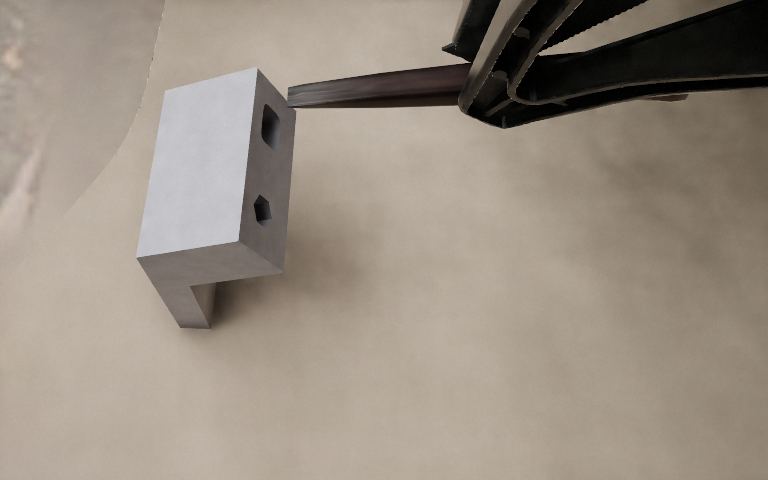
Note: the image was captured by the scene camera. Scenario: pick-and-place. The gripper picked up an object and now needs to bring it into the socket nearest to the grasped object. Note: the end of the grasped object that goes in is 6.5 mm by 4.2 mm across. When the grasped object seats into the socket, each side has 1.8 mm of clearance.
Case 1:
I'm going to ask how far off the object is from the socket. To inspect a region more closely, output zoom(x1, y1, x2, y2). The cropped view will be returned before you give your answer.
zoom(220, 10, 400, 190)
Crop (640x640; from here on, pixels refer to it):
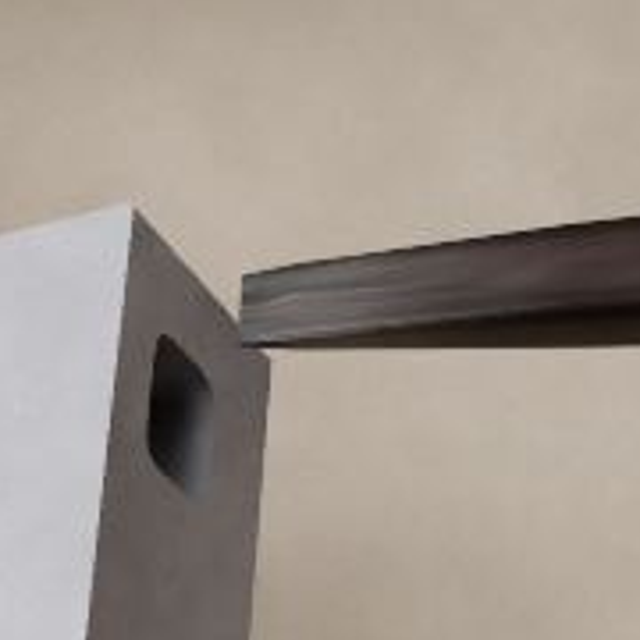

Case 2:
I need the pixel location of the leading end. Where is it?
[240, 311]

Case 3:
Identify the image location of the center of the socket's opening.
[181, 419]

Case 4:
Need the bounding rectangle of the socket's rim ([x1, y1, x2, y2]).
[143, 323, 217, 514]

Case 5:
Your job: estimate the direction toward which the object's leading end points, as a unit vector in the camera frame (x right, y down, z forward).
[-0.99, 0.04, 0.14]

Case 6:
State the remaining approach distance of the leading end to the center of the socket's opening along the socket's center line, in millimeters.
4.3 mm

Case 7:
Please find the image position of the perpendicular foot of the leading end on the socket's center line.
[238, 406]

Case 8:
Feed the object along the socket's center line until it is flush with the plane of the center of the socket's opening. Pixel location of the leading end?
[184, 324]

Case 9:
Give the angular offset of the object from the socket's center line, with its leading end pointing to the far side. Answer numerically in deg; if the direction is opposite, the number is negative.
-11

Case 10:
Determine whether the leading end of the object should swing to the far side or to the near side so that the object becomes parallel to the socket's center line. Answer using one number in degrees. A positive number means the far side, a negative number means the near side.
+11

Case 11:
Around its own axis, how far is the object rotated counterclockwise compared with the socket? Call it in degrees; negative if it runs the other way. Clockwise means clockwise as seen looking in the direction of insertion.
+6

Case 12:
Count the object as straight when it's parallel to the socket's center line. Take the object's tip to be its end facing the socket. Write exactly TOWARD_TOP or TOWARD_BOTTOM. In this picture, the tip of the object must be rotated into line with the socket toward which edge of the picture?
TOWARD_BOTTOM

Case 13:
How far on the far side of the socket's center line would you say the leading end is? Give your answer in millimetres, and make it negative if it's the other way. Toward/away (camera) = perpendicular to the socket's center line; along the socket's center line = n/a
+3.8
